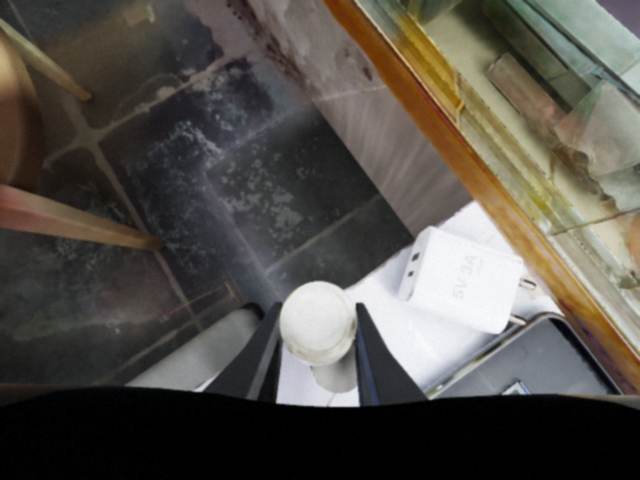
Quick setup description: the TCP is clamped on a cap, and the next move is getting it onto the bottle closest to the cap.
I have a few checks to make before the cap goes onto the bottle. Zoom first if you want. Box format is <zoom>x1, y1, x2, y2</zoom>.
<zoom>230, 230, 460, 460</zoom>
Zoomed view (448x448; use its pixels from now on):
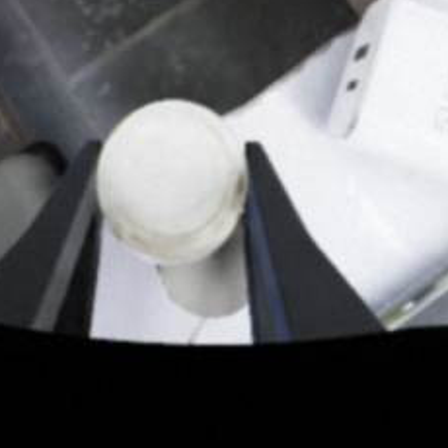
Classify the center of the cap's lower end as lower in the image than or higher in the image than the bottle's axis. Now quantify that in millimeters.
16.0 mm higher
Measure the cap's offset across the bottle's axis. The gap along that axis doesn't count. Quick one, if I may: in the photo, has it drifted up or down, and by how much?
Up, 16.0 mm
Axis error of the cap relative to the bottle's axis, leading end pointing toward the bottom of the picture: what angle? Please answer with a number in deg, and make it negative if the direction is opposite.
15.4
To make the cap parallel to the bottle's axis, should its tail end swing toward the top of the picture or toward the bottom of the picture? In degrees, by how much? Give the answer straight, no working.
15.4° down
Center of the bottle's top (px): [213, 259]
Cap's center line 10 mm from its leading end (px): [171, 178]
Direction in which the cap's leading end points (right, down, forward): [0.03, 0.43, 0.90]
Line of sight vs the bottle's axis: 10.5°
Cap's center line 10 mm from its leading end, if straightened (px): [172, 191]
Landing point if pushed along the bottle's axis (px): [173, 185]
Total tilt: 15.4°
